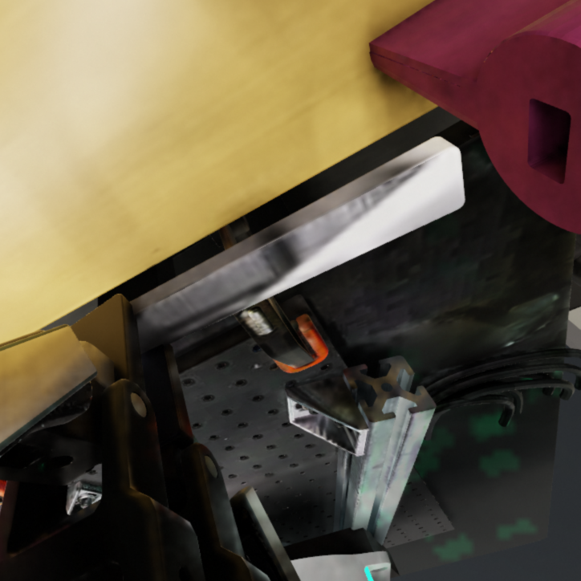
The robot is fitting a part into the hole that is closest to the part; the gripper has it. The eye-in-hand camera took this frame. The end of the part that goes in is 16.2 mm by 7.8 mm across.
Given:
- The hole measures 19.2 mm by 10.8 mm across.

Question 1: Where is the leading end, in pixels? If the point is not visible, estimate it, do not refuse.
(456, 167)
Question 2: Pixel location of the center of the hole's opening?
(547, 142)
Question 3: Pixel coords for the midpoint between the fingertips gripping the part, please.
(118, 338)
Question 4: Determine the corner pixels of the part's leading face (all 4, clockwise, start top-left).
(440, 131), (461, 144), (472, 202), (452, 187)
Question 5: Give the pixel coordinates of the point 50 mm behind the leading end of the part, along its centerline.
(250, 270)
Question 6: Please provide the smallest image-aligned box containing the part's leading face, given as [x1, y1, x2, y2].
[440, 131, 472, 202]
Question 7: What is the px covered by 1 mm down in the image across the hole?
4.5
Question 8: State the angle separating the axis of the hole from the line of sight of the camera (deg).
62 degrees
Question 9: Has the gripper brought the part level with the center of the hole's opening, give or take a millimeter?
No
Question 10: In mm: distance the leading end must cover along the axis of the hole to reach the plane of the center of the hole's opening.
20 mm
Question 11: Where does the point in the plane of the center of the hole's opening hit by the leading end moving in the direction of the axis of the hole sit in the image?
(561, 113)
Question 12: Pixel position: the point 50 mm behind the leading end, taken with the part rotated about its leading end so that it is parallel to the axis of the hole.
(251, 274)
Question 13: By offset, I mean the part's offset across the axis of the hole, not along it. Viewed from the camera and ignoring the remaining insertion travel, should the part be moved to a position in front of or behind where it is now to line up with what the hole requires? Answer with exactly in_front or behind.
behind
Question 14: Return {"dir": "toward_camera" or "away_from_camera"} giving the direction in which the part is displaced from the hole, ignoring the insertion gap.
{"dir": "toward_camera"}
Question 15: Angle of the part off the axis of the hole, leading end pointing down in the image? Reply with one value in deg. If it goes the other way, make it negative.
+1
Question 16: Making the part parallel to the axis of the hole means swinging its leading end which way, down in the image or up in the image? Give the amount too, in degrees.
Up, 1 degree
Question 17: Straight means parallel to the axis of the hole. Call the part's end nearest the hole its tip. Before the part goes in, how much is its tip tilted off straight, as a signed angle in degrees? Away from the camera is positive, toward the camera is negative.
-3°
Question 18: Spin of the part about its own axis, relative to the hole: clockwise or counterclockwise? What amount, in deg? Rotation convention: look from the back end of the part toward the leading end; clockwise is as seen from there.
Counterclockwise, 5 degrees
